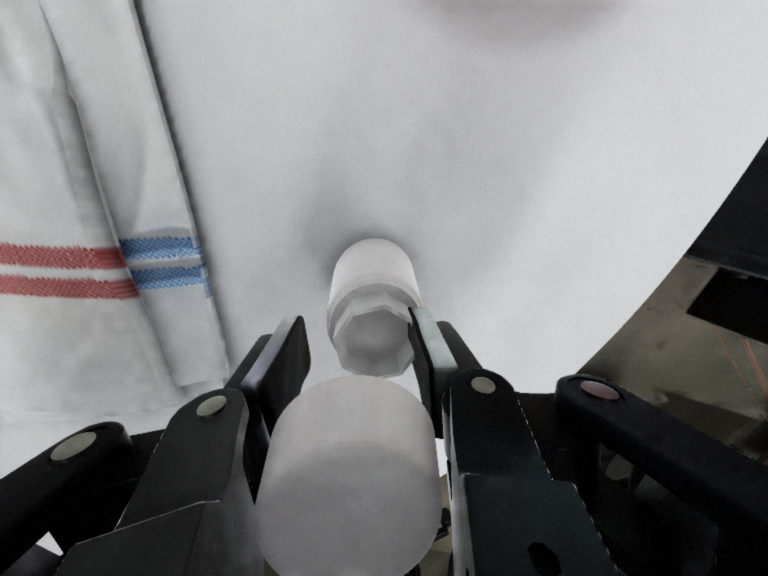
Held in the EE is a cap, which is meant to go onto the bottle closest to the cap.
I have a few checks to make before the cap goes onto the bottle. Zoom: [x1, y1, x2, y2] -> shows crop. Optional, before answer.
[180, 196, 560, 576]
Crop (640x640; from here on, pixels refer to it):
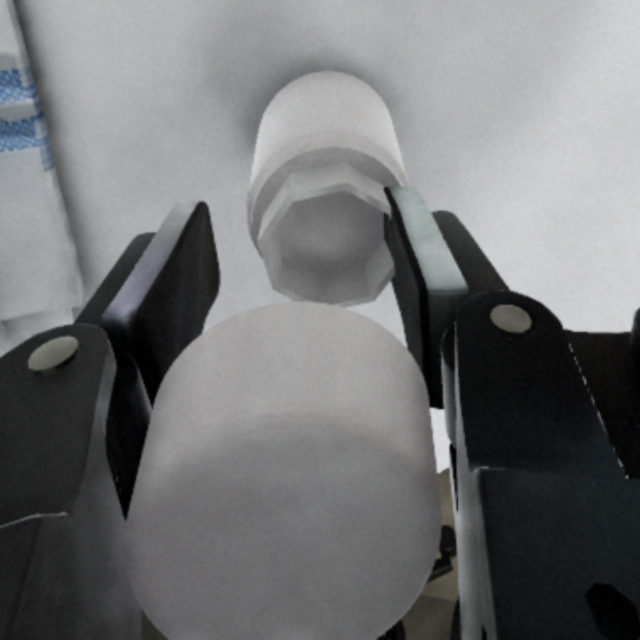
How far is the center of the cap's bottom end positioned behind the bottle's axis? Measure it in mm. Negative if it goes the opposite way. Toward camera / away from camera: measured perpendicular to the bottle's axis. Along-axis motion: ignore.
3.0
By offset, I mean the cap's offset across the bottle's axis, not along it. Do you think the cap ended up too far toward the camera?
No
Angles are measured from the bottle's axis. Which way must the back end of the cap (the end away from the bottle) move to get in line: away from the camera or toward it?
Away from the camera
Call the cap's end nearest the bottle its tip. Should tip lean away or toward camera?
toward
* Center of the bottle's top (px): (332, 251)
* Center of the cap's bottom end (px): (293, 429)
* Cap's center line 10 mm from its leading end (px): (289, 515)
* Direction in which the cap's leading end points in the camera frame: [-0.07, -0.25, 0.97]
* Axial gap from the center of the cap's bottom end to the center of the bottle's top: 34.3 mm
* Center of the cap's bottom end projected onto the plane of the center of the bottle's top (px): (300, 265)
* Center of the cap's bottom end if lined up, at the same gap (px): (345, 407)
